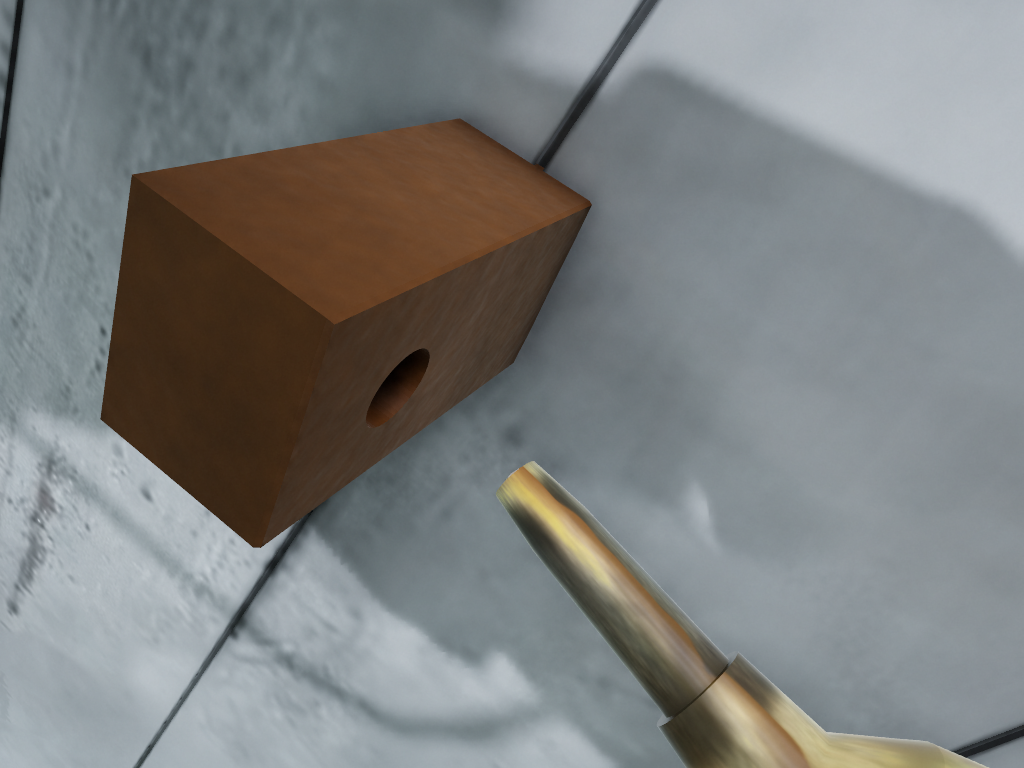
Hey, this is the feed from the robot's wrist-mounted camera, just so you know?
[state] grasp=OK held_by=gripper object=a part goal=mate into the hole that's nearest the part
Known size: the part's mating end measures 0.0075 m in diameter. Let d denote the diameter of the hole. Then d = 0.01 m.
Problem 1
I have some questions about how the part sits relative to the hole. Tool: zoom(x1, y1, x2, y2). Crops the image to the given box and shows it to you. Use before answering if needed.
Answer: zoom(280, 200, 710, 630)
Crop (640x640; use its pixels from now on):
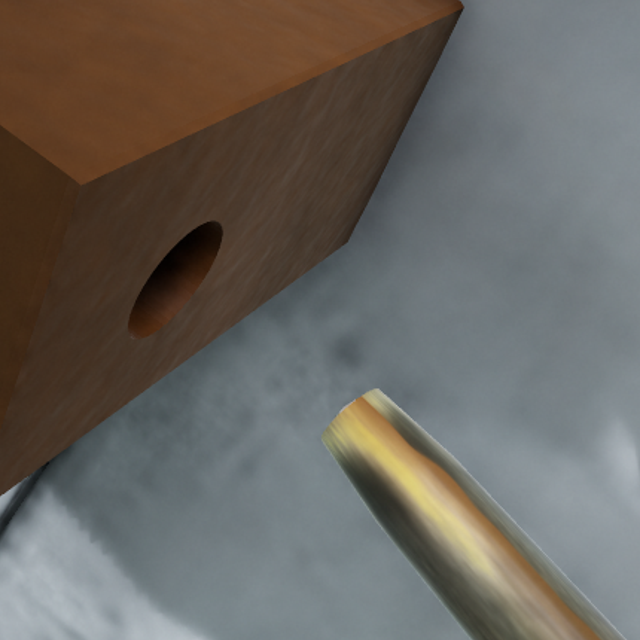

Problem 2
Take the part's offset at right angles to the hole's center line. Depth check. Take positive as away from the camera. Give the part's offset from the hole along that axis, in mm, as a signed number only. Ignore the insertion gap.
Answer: +7.1

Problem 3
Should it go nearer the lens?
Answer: Yes

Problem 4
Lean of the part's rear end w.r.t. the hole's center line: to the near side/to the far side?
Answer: Near side

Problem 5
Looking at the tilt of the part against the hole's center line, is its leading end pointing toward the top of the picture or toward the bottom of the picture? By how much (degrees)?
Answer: Up, 12 degrees

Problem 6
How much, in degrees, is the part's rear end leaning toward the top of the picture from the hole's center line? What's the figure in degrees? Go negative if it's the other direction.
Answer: -12
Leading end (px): [343, 406]
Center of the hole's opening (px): [176, 280]
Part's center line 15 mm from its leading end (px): [481, 567]
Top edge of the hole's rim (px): [220, 223]
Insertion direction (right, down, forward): [-0.80, -0.57, 0.21]
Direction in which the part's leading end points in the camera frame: [-0.64, -0.71, 0.31]
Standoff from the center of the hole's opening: 13.7 mm
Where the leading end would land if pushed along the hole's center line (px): [199, 299]
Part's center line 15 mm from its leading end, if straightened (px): [512, 532]
